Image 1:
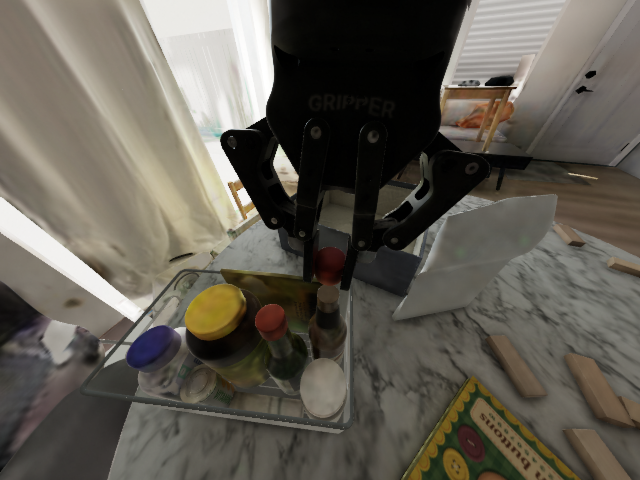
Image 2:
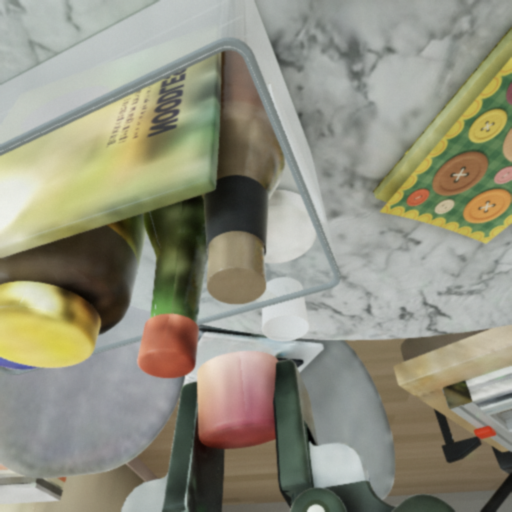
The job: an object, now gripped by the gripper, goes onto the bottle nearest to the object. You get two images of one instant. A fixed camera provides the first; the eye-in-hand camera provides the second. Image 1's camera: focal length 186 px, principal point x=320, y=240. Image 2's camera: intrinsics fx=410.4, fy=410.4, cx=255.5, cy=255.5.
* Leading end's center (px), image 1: x=329, y=272
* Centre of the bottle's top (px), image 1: x=328, y=293
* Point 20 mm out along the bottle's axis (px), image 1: x=328, y=280
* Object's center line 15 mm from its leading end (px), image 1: x=330, y=262
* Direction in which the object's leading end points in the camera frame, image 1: [-0.03, 0.66, 0.75]
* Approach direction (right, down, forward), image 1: [0.02, 0.75, 0.66]
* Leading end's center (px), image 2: x=238, y=369
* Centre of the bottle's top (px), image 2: x=236, y=287
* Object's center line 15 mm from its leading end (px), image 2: x=244, y=420
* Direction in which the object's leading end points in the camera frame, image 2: [-0.14, -0.78, 0.61]
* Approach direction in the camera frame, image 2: [-0.03, -0.73, 0.68]
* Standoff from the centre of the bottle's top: 32 mm
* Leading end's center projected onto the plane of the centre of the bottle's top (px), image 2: x=238, y=286
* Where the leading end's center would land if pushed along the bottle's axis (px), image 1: x=329, y=293
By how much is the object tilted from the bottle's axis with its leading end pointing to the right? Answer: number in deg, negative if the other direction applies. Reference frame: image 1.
-4
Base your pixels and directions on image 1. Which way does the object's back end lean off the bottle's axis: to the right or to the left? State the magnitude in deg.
Right, 4°
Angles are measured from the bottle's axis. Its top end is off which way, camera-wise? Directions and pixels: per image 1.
Toward the camera.
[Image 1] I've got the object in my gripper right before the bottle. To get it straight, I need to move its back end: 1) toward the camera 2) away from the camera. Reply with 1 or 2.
2
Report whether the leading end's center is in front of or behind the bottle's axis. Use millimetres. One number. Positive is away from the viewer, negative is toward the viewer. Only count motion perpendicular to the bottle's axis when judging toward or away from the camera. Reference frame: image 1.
0
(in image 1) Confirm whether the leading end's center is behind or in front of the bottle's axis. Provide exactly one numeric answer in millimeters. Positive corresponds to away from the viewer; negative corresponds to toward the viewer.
0
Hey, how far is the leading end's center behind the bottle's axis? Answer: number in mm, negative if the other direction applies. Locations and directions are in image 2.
0
